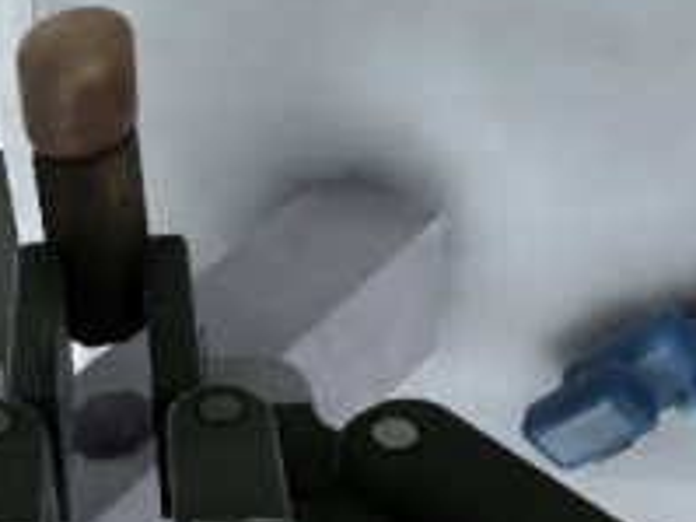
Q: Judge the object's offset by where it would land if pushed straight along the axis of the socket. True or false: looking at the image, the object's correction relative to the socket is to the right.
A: False
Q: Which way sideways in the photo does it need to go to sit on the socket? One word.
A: left
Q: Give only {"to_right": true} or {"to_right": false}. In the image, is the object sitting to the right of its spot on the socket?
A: {"to_right": true}
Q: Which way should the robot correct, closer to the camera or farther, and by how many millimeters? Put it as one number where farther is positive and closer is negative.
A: +1.8 mm
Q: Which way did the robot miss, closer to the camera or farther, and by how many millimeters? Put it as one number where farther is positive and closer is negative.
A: -1.8 mm
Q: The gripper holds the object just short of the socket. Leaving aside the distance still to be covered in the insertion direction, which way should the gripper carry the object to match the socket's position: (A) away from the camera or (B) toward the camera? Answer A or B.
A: A
